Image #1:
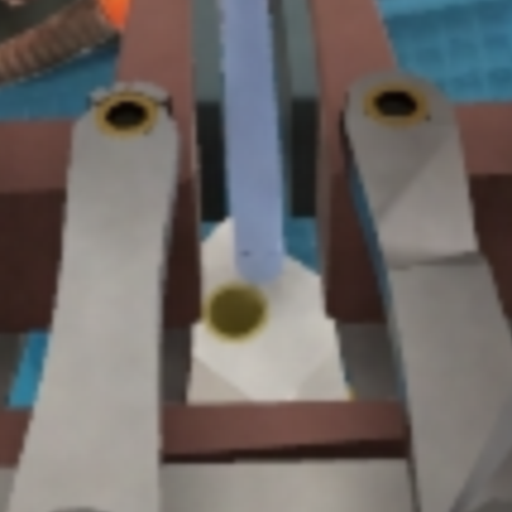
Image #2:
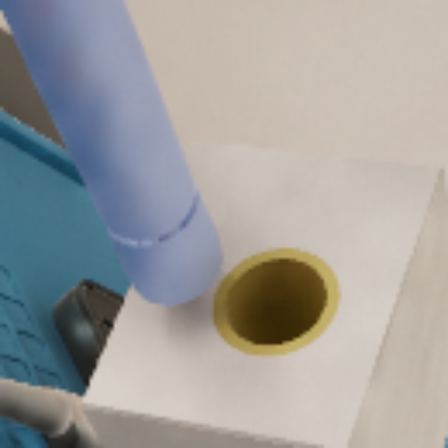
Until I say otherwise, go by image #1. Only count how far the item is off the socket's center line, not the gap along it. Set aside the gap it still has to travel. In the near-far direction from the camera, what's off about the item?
It's too far from the camera.
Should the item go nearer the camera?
Yes
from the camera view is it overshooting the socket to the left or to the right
to the right
